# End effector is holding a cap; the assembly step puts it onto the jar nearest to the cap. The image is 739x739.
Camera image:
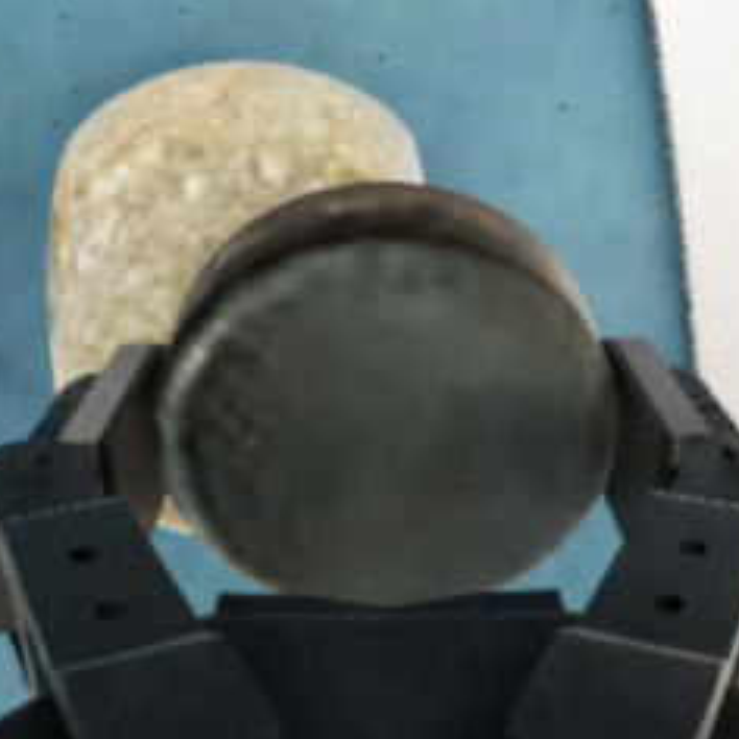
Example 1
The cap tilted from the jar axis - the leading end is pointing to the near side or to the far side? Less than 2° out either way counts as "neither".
Near side

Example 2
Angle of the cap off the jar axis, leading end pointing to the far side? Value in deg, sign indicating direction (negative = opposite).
-9

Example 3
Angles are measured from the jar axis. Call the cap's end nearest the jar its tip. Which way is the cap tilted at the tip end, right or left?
Right

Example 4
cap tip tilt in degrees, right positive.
7

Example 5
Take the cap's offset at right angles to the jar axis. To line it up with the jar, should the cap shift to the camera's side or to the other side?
the other side

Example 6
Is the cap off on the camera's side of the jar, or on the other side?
the camera's side

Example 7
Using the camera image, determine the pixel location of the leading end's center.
[383, 380]

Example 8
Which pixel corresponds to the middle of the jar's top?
[239, 397]

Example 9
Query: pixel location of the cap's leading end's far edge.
[398, 540]

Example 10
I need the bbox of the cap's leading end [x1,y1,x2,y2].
[172, 180, 595, 540]

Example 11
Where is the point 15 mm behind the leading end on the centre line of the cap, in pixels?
[384, 436]

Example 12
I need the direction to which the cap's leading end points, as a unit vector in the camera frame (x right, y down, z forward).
[0.00, -0.40, 0.92]

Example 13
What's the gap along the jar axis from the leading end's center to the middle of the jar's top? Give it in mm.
9.8 mm

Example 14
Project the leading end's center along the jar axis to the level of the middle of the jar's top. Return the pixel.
[377, 357]

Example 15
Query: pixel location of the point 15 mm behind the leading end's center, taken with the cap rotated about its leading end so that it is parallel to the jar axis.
[395, 420]

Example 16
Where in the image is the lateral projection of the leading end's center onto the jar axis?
[237, 422]
